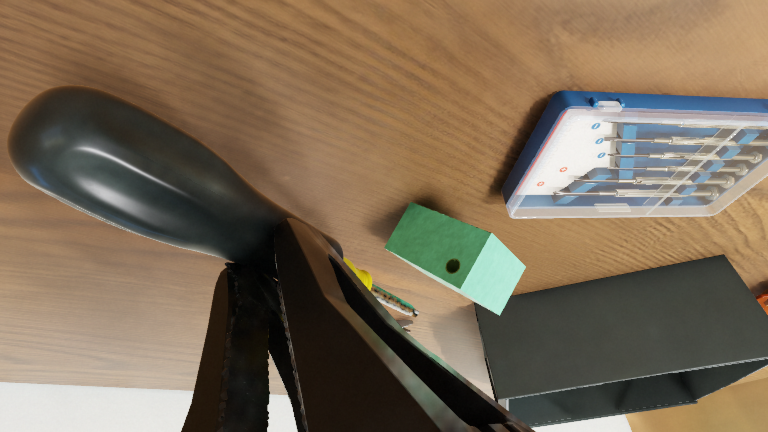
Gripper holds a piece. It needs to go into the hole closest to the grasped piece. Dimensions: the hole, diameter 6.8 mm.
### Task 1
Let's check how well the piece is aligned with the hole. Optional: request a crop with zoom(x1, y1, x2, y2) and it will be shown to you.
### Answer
zoom(330, 230, 510, 410)
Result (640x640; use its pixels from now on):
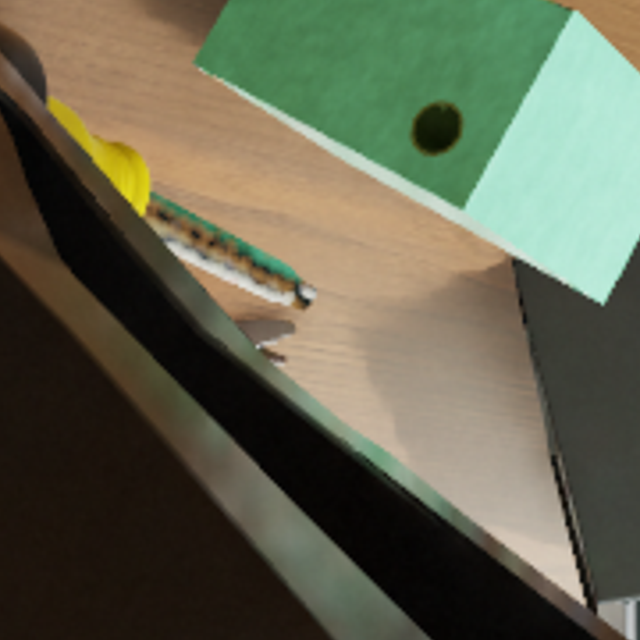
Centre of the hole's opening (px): (436, 128)
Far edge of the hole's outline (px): (417, 118)
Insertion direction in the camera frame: [0.58, 0.43, 0.69]
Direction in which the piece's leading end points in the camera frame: [0.49, 0.40, 0.77]
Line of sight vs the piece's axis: 28°
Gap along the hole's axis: 10.7 mm
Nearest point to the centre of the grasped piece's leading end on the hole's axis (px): (398, 100)
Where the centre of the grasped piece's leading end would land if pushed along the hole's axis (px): (355, 320)
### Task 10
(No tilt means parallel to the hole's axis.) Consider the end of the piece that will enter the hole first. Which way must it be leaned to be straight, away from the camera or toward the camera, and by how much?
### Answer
Toward the camera, 7°
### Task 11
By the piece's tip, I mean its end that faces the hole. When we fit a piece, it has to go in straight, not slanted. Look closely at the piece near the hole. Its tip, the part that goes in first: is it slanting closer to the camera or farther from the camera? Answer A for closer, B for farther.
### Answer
B
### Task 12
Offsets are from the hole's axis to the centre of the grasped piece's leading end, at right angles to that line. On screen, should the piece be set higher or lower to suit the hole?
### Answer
higher
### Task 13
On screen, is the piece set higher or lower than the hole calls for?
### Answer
lower
